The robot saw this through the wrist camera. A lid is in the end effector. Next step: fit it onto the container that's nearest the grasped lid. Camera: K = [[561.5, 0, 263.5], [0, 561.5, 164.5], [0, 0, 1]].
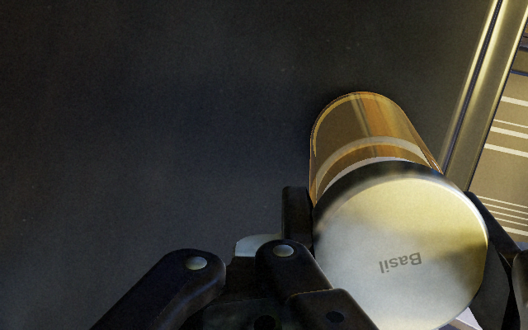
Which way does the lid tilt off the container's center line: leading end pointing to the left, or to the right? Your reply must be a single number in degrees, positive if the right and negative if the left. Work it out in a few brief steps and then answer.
Leading end at [388, 239]
10 mm back along its center line: [397, 256]
If it were straight, that would be at [393, 257]
The difference has a component of 3.5 px to the right
At about 4.11 px/mm, that's 3.5 / 4.11 = 0.9 mm
Its back end leans asin(0.9 / 10) = 5° that way, so its leading end points to the left
Answer: -5
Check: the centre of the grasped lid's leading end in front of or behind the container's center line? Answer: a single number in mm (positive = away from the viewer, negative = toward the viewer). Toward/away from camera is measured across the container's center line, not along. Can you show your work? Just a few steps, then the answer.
Leading end at [388, 239], container at [378, 204]
Gap along the axis ≈ 28.3 mm
Pushed straight on, it lands at [377, 199]
Its miss has a component of 5.7 px toward the viewer
Scale that way ≈ 2.96 px/mm
Offset = 5.7 / 2.96 = 1.9 mm
Answer: -1.9
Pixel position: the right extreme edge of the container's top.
[446, 187]
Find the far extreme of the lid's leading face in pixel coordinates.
[408, 310]
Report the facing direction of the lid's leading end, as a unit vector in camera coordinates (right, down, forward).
[0.00, -0.29, 0.96]
